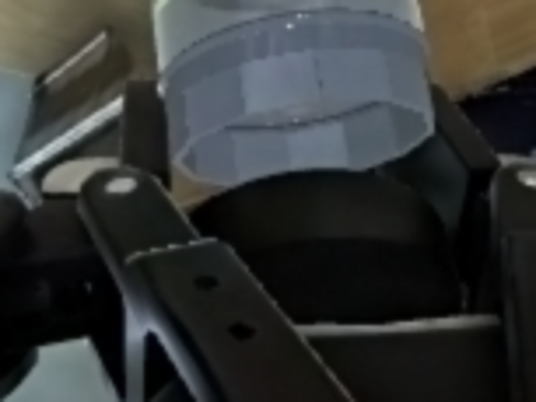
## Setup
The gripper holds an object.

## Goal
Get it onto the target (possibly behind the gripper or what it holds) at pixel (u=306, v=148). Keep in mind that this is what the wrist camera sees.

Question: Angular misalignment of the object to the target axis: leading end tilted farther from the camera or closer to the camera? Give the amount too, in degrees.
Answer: farther, 28°
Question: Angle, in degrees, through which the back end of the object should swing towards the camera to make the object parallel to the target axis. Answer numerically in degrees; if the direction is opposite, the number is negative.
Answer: -28
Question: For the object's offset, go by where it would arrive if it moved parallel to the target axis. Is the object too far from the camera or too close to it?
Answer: Too far from the camera, by 8.7 mm.
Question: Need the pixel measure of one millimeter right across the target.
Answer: 6.0
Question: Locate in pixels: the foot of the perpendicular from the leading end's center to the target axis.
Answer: (322, 259)
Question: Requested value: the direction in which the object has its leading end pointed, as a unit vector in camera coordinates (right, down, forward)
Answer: [-0.02, -0.62, 0.78]
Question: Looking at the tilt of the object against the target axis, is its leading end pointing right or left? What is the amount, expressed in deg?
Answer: left, 2°
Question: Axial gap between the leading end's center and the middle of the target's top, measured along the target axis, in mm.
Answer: 18.9 mm
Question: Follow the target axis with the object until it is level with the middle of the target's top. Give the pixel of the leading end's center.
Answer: (287, 166)
